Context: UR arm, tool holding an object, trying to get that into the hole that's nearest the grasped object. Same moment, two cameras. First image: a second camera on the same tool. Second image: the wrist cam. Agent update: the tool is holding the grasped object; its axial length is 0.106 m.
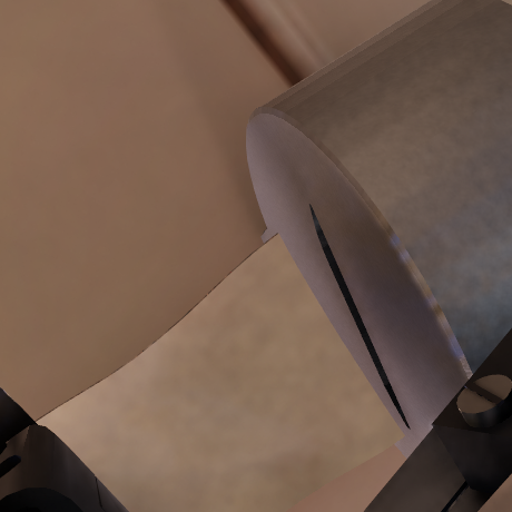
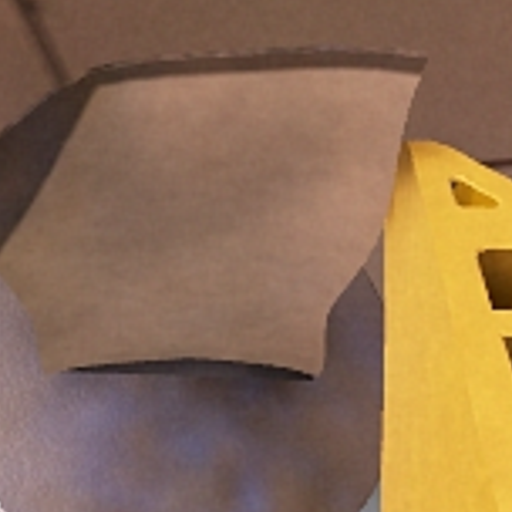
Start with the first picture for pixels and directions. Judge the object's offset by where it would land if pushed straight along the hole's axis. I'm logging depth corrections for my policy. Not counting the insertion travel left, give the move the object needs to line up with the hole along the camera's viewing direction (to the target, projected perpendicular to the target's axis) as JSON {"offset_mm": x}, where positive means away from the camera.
{"offset_mm": 2}
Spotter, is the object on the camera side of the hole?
Yes
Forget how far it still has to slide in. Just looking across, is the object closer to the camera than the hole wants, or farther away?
closer
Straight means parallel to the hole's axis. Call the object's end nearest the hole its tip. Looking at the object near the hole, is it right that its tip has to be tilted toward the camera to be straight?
No
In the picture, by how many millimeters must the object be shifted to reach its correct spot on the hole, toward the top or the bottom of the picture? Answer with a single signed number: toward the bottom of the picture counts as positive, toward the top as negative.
-1 mm
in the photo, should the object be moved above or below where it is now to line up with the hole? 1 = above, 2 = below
1
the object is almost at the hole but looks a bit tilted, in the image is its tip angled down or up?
its tip is angled up.
